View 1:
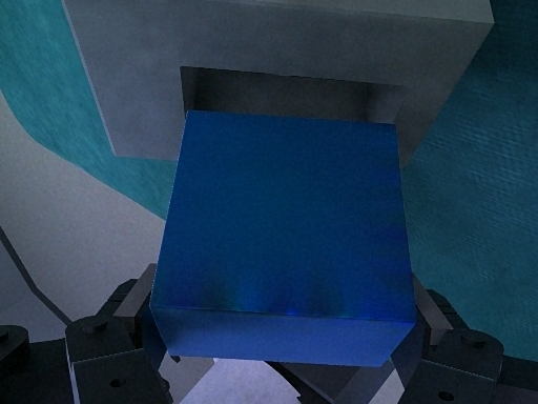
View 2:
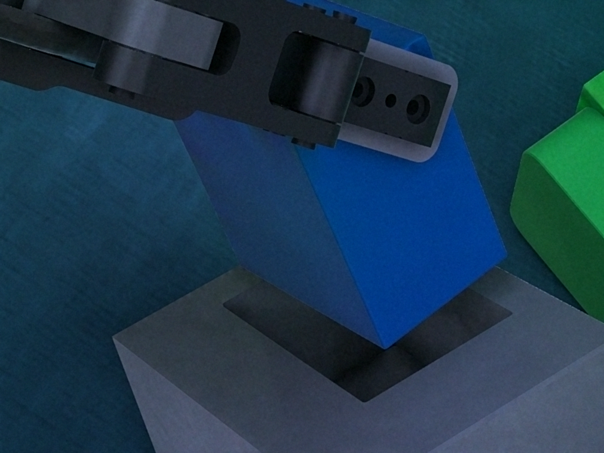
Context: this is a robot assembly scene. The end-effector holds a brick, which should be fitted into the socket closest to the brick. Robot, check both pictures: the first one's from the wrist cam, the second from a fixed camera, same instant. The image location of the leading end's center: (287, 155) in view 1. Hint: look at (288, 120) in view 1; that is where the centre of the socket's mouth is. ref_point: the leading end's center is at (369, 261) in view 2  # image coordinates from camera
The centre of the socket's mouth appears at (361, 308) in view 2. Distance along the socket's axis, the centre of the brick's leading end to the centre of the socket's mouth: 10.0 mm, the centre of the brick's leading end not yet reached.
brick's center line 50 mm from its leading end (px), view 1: (283, 296)
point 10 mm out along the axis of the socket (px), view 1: (287, 145)
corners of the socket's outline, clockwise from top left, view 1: (179, 65), (411, 85), (372, 162), (187, 147)
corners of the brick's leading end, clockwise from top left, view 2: (239, 267), (355, 182), (509, 256), (385, 351)
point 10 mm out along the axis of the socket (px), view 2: (350, 274)
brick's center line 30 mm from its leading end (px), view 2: (327, 162)
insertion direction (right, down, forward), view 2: [0.27, 0.84, 0.47]
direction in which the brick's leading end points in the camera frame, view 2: [0.35, 0.78, 0.52]
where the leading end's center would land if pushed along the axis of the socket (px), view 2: (379, 296)
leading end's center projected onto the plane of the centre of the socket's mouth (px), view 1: (288, 130)
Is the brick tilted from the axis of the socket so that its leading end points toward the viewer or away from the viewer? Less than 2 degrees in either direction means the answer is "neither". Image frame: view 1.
away
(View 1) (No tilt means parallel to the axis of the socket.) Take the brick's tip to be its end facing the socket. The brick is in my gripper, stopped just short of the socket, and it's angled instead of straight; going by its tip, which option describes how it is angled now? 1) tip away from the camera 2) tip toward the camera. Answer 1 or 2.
1
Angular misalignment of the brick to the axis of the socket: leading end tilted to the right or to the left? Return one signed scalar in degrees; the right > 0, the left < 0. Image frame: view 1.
0
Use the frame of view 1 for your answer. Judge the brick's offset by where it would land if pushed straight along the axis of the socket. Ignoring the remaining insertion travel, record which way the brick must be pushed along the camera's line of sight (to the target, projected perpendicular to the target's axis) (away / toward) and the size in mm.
Toward, 6.1 mm
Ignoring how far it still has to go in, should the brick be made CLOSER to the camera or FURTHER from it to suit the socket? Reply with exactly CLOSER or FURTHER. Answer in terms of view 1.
CLOSER
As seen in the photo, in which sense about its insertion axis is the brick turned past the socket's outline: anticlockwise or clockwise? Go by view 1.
anticlockwise
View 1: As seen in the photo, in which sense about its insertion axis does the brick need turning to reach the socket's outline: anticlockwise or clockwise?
clockwise
